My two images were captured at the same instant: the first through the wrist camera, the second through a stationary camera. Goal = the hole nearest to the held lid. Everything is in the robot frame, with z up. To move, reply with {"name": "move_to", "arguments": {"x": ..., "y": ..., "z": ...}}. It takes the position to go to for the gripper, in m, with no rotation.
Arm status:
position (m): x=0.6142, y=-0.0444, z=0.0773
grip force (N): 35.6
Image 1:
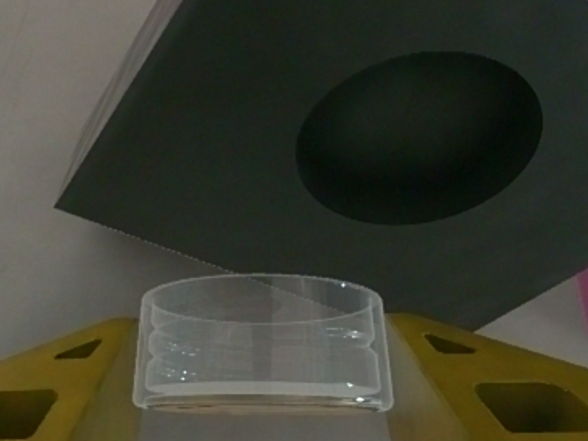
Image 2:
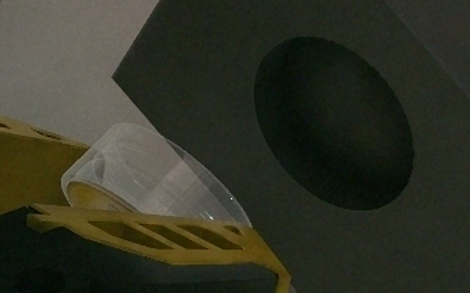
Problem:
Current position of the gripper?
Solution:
x=0.6142, y=-0.0444, z=0.0773
